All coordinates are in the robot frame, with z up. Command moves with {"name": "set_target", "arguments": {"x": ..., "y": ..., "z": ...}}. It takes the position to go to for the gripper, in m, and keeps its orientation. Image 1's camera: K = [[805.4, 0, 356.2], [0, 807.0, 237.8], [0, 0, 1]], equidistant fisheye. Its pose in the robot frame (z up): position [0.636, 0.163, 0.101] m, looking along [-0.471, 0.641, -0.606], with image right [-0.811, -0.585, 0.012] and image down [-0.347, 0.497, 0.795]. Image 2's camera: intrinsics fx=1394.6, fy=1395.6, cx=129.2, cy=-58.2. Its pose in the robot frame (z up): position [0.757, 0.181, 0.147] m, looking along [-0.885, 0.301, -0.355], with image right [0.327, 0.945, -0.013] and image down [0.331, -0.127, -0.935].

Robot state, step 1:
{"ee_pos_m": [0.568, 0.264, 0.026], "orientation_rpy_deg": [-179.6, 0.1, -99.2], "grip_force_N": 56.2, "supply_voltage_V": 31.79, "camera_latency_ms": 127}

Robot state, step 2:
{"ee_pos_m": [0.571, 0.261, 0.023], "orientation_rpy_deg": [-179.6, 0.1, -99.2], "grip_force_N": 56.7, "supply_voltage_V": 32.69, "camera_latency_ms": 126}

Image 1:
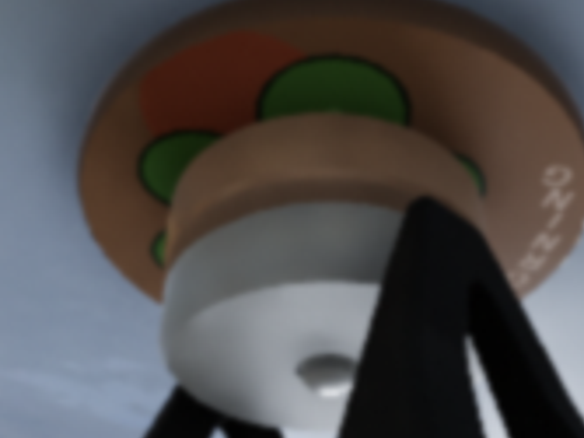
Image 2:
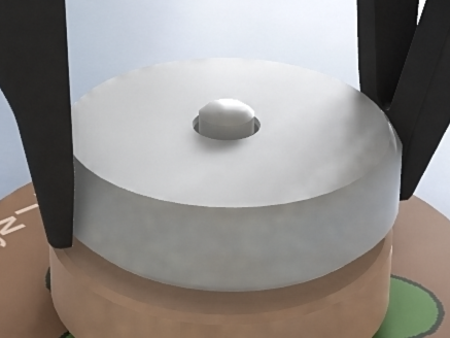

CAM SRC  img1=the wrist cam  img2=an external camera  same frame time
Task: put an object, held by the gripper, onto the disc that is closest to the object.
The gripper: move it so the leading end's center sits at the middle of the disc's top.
{"name": "set_target", "arguments": {"x": 0.573, "y": 0.259, "z": 0.022}}
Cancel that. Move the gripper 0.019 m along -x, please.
{"name": "set_target", "arguments": {"x": 0.552, "y": 0.261, "z": 0.023}}
